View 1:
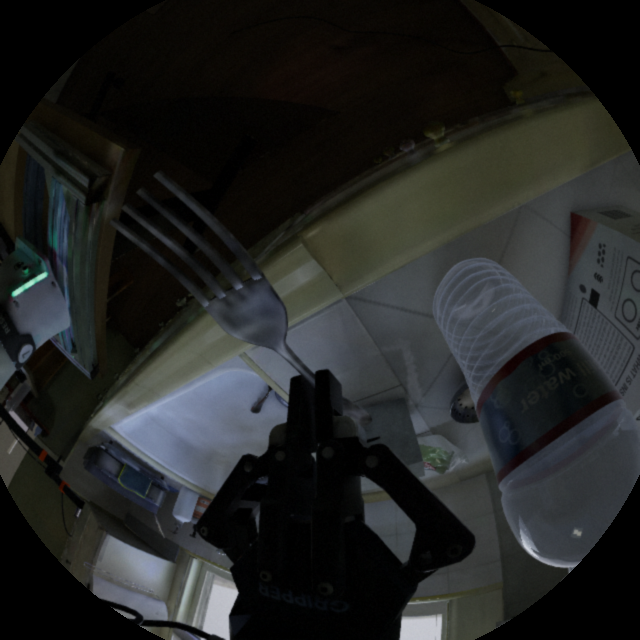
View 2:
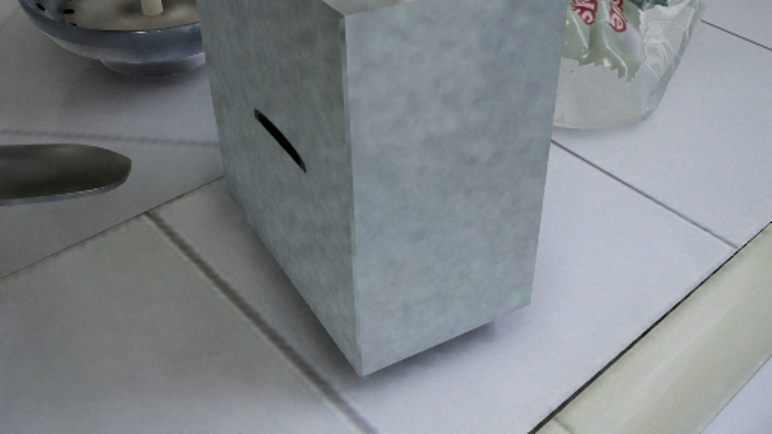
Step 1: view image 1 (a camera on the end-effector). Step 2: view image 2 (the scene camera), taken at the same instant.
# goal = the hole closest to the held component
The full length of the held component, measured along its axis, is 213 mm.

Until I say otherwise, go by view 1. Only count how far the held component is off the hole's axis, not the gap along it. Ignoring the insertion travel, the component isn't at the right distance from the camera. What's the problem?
It's too close to the camera.
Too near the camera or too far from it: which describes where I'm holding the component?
Too near the camera.
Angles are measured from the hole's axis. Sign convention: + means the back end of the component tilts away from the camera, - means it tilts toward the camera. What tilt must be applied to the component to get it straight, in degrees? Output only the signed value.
+13
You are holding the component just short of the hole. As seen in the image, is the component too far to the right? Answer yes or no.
Yes
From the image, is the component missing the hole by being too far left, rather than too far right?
No
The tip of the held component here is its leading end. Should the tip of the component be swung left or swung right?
It should be swung left.
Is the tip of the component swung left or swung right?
It's swung right.
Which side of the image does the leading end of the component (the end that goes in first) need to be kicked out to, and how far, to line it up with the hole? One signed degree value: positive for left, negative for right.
8°
